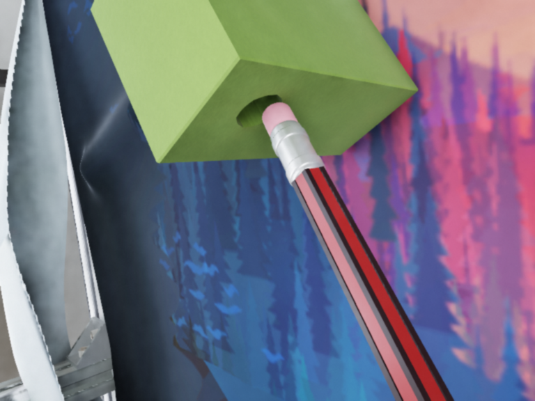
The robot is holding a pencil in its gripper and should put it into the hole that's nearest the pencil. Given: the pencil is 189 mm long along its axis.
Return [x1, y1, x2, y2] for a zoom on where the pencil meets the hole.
[190, 80, 350, 240]
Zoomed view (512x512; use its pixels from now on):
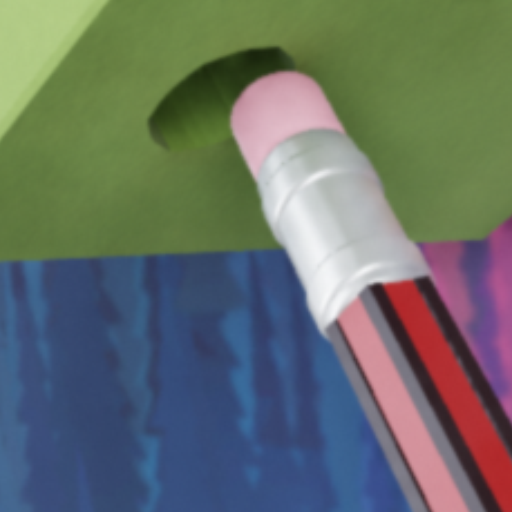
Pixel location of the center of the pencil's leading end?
x=274, y=105
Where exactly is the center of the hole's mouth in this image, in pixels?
x=223, y=100
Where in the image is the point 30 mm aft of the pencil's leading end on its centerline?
x=433, y=413
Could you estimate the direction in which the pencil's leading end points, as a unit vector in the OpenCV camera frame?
[-0.31, -0.74, 0.59]
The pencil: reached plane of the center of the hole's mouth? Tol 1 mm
Yes
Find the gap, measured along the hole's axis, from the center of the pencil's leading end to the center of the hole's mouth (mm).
1.0 mm
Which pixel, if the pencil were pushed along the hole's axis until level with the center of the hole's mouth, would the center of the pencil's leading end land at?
x=268, y=94
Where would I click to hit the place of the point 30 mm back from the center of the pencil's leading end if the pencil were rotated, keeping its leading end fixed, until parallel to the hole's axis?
x=468, y=459
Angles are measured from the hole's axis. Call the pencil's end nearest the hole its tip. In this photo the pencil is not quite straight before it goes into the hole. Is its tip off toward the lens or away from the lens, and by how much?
Away from the lens, 19.6°
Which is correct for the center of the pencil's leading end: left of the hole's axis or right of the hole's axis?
Right
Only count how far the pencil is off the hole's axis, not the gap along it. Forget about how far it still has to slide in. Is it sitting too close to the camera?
No
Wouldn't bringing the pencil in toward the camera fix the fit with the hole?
Yes
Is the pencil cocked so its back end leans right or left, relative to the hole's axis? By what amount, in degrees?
Left, 1.3 degrees
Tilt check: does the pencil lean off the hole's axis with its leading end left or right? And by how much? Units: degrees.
Right, 1.3 degrees
